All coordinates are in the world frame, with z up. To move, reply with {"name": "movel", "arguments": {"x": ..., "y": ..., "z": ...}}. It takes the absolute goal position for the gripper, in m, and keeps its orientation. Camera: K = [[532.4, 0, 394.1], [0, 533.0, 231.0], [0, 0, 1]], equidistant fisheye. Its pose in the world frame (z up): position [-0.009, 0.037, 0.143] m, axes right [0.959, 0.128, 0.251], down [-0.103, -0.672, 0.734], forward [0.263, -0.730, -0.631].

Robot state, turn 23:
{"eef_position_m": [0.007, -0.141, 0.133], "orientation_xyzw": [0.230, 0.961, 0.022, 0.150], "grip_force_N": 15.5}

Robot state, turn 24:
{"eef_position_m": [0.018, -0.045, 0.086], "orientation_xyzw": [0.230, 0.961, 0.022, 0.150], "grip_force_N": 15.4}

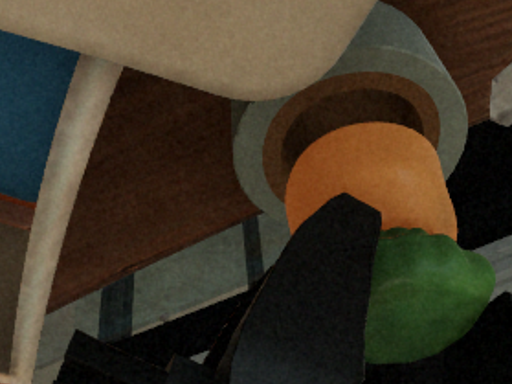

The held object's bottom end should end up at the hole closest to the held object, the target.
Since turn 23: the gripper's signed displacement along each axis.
[0.011, 0.096, -0.047]
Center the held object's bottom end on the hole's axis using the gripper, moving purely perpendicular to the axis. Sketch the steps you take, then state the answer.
Now at [0.018, -0.045, 0.086]
Move by [0.003, -0.007, 0.000]
x: 0.018 + 0.003 = 0.021
y: -0.045 - 0.007 = -0.052
z: 0.086 + 0.000 = 0.086
=> {"name": "movel", "arguments": {"x": 0.021, "y": -0.052, "z": 0.086}}
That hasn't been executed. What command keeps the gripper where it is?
{"name": "movel", "arguments": {"x": 0.018, "y": -0.045, "z": 0.086}}
